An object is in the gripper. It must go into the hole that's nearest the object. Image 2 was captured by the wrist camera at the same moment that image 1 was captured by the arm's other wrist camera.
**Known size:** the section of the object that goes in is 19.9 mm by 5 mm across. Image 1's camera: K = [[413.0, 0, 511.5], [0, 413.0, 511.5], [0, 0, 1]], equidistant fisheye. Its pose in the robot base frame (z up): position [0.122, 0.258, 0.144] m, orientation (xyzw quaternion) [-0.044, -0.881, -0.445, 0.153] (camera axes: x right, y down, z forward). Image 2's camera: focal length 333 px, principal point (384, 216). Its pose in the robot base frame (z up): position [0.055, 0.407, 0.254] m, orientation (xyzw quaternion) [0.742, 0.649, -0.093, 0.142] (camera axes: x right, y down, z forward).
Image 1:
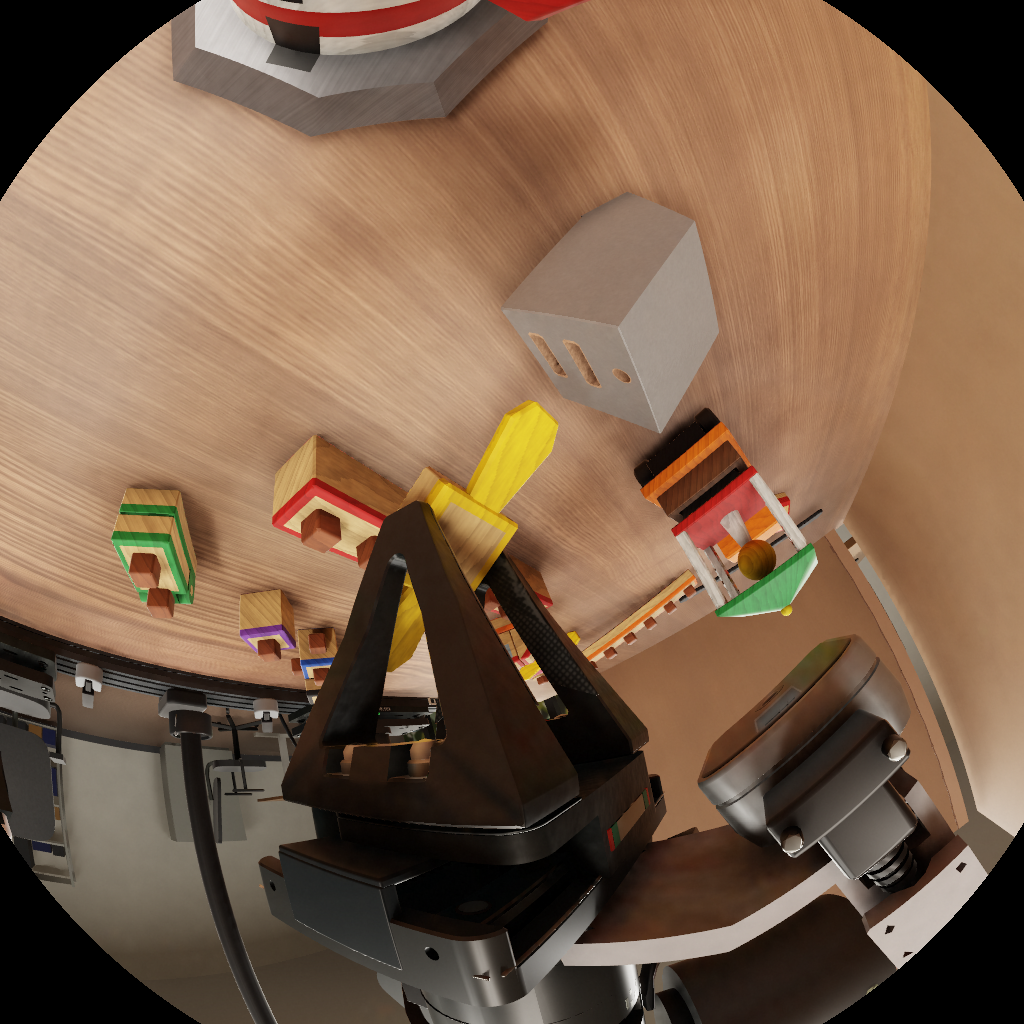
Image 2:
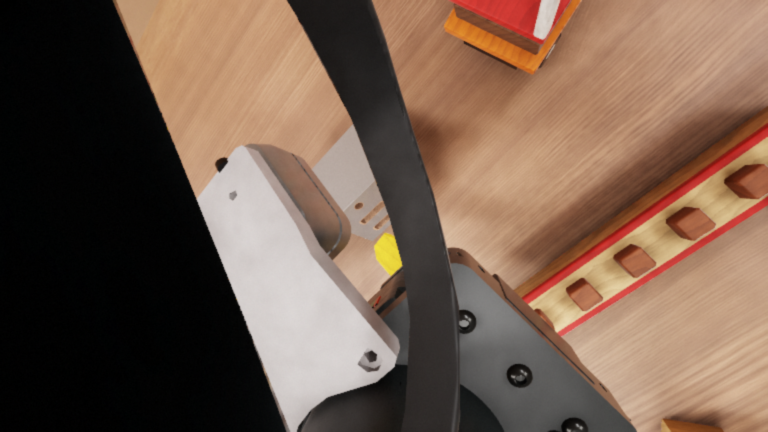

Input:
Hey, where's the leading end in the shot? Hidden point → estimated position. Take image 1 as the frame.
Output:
(544, 411)
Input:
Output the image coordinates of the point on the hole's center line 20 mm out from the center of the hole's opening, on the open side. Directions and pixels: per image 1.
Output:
(548, 413)
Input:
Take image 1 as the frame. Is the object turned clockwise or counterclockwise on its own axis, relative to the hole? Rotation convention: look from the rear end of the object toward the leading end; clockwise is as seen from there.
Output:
Counterclockwise
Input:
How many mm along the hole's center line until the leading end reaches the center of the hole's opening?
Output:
21 mm
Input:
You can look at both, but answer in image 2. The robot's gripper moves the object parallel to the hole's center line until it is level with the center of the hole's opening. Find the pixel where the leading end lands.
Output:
(368, 215)
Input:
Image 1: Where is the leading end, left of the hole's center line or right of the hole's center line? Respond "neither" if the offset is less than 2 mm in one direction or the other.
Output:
neither
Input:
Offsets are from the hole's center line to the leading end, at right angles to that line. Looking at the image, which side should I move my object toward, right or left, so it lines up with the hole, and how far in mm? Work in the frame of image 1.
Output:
Right, 1 mm
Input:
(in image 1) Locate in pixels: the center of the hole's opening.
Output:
(583, 364)
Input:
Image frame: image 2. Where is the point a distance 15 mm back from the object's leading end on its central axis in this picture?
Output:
(392, 256)
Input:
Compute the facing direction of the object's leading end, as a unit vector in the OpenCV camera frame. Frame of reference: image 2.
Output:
[-0.48, -0.67, 0.57]
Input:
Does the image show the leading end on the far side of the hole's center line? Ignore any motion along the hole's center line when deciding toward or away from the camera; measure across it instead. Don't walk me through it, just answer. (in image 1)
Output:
No
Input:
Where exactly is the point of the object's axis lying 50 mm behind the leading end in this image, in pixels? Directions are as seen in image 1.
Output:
(448, 552)
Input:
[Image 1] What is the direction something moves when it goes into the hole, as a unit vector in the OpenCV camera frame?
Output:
[0.57, -0.82, 0.05]
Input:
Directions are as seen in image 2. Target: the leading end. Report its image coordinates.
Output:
(380, 239)
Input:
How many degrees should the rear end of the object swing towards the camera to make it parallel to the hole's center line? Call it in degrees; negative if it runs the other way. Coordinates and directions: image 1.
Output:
5
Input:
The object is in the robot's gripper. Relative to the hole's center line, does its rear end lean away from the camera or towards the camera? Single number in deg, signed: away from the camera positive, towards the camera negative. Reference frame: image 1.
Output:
5
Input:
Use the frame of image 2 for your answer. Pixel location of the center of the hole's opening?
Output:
(373, 212)
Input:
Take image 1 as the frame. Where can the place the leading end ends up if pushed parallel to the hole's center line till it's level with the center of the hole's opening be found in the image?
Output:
(582, 358)
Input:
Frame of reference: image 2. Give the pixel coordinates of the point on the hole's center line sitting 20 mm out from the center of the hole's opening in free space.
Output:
(385, 235)
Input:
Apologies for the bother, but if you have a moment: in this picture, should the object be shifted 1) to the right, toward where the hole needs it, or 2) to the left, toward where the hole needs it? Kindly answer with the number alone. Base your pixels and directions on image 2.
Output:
1
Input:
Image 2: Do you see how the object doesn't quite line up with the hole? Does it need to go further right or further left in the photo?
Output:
It needs to go further right.
